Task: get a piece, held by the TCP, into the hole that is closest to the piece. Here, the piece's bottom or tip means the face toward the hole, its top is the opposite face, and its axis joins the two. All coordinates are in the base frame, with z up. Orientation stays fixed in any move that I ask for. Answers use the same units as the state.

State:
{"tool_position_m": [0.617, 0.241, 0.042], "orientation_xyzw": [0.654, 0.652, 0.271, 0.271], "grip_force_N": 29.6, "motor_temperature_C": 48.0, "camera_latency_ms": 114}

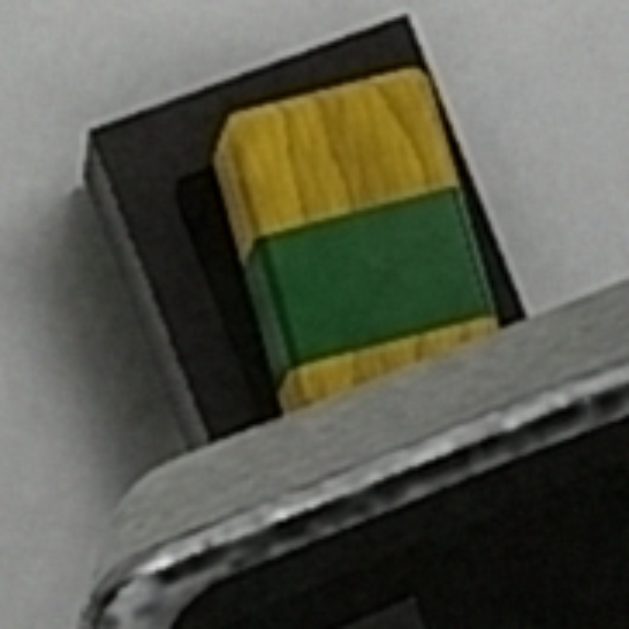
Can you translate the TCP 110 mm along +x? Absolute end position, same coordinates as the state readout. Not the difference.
[0.727, 0.241, 0.042]

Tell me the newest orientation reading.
[0.654, 0.652, 0.271, 0.271]
